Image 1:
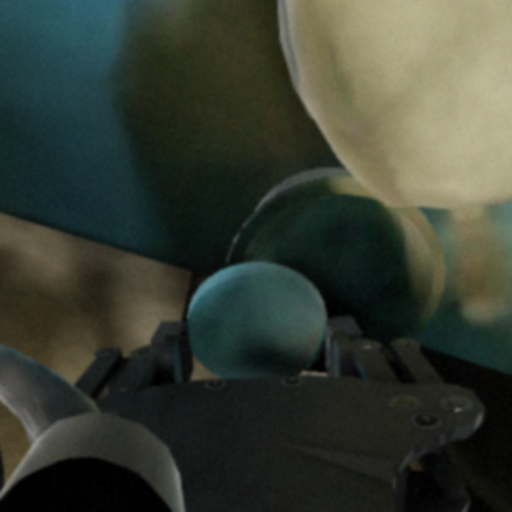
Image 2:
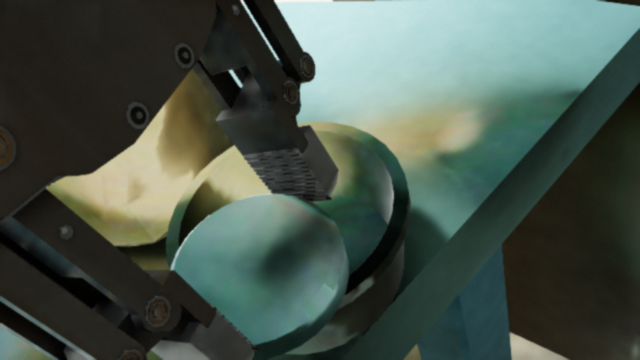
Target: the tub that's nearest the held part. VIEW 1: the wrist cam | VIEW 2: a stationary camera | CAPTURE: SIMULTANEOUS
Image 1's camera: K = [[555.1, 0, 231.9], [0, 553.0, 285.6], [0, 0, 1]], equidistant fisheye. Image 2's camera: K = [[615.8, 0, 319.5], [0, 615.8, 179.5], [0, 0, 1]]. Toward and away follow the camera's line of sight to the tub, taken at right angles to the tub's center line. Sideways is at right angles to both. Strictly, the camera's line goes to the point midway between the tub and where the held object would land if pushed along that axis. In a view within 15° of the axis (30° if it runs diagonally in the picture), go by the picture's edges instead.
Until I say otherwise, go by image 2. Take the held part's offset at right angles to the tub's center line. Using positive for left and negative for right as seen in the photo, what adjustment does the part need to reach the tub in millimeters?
-13.5 mm
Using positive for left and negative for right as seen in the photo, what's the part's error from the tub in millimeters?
+13.5 mm
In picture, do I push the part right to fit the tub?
Yes
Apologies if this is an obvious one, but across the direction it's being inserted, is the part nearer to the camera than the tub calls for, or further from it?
nearer
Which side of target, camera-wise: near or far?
Near.
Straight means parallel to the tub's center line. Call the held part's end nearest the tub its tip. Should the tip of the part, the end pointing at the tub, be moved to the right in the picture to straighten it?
Yes
